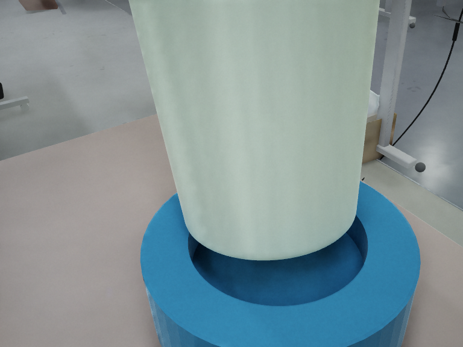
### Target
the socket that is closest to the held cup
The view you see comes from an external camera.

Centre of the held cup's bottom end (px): (269,211)
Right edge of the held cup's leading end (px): (354,206)
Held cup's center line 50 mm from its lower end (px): (259,88)
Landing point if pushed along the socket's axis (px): (269,223)
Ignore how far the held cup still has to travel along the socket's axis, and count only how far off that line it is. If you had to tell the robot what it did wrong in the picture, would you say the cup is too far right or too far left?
I'd say it's too far left.
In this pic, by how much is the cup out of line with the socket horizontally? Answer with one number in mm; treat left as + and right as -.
+2.5 mm
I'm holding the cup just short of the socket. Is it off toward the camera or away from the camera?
It's off away from the camera.
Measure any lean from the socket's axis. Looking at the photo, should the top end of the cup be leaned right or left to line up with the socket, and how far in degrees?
Right, 3°
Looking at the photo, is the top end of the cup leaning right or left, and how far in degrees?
Left, 3°
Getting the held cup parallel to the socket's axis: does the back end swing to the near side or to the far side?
Near side
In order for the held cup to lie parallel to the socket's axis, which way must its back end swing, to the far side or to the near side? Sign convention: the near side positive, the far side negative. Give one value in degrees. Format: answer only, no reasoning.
8
